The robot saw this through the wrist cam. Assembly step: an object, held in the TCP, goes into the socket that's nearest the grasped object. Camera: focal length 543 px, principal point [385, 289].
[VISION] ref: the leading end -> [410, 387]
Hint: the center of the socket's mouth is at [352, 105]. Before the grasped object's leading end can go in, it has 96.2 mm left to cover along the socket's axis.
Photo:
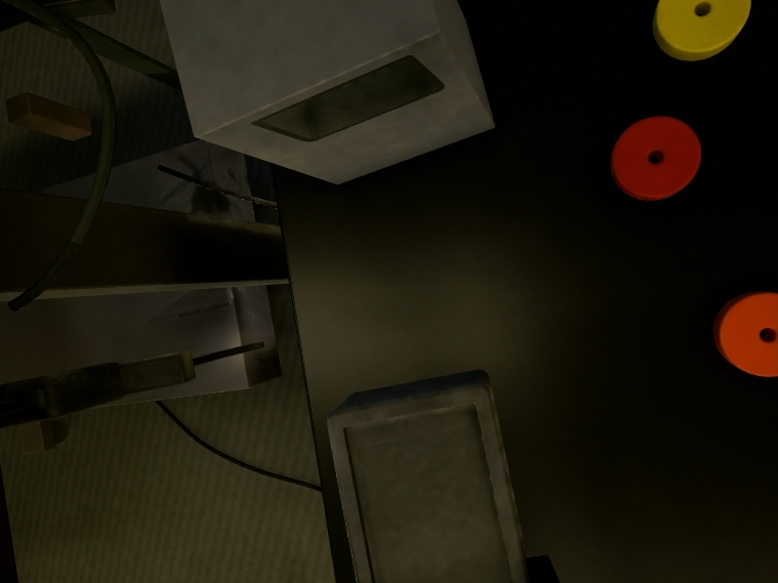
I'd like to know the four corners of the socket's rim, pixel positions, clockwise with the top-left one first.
[261, 121], [410, 56], [437, 90], [307, 142]

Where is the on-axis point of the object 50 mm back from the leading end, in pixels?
[443, 546]

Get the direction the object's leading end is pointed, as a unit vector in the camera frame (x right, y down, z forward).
[-0.20, -0.98, 0.01]

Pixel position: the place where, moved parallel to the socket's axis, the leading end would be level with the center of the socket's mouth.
[332, 93]

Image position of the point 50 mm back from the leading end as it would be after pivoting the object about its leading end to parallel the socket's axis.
[453, 546]

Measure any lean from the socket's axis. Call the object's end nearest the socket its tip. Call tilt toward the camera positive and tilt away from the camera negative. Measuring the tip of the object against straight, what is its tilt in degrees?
+2°

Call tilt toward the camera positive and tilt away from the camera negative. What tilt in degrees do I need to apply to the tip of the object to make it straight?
-2°

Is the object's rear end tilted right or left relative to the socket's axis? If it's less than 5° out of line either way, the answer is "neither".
neither

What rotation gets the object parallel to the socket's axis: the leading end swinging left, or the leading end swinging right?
left

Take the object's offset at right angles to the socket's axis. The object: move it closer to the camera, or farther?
Farther

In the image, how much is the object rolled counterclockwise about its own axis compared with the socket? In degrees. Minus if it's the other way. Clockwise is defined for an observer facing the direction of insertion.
-14

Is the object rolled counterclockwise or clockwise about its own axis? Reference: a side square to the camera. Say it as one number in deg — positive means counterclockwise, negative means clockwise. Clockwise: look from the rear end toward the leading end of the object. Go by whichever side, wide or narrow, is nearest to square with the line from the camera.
5
